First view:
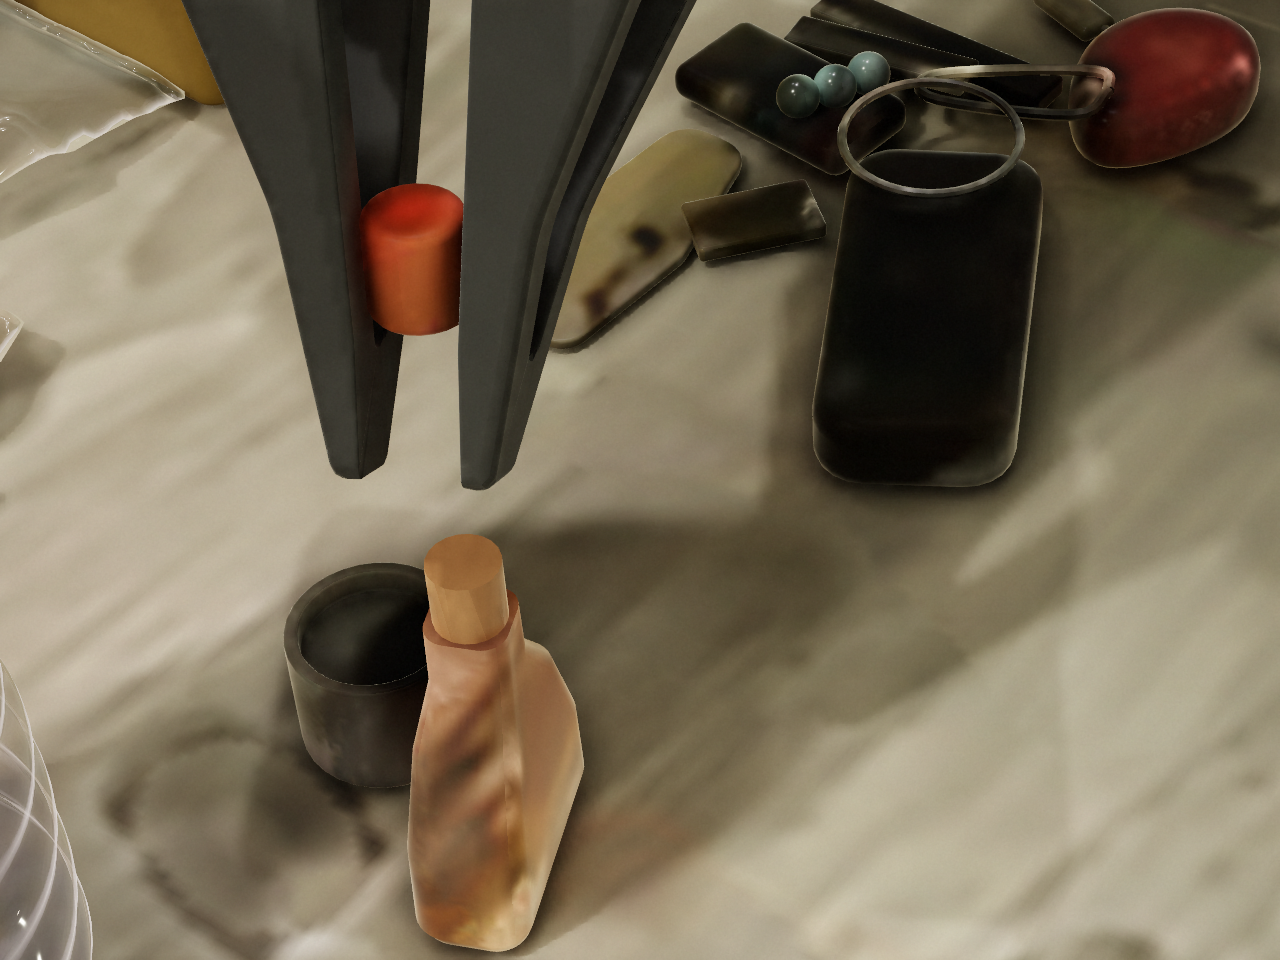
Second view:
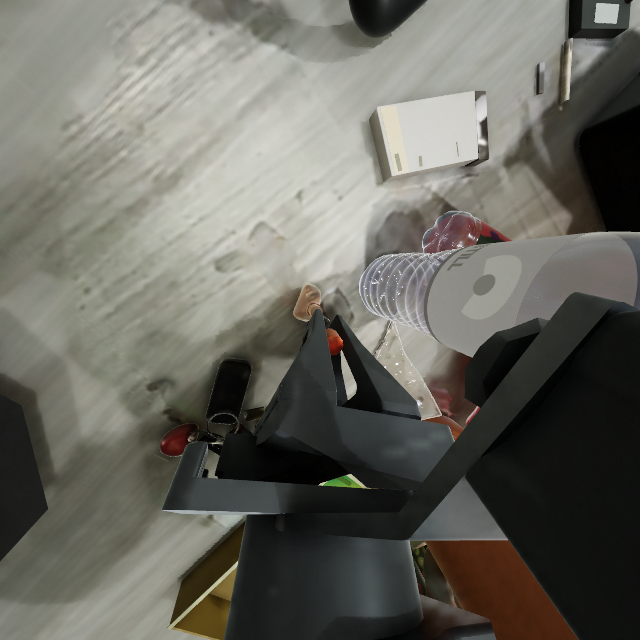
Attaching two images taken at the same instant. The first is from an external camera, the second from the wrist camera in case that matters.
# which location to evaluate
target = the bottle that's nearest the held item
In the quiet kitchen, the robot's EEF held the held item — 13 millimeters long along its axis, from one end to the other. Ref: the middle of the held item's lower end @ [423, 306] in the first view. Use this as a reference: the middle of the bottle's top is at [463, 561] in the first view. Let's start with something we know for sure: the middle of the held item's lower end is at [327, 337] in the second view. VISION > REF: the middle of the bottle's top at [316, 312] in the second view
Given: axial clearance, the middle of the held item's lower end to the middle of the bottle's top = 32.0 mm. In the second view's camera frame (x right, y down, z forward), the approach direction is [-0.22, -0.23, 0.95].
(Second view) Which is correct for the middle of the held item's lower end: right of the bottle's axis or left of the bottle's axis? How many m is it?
Right, 0.0003 m
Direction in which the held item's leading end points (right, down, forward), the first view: [0.04, 0.76, 0.65]
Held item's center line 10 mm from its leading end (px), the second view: [332, 344]
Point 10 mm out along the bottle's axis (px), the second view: [319, 315]
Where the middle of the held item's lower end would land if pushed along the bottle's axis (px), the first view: [451, 506]

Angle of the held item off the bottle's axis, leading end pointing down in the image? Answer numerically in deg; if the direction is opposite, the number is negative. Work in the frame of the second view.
-4
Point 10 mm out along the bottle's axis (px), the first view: [454, 502]

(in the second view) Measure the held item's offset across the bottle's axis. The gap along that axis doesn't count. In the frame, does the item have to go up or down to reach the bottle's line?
It has to go up in the frame.

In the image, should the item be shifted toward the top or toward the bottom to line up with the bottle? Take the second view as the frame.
Toward the top
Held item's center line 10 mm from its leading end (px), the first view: [414, 234]
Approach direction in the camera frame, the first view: [0.06, 0.71, 0.70]
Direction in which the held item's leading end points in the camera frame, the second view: [-0.20, -0.30, 0.93]
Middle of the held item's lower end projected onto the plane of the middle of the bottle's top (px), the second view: [317, 324]

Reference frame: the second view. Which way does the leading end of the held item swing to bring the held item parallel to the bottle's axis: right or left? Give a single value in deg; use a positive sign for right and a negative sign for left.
-1
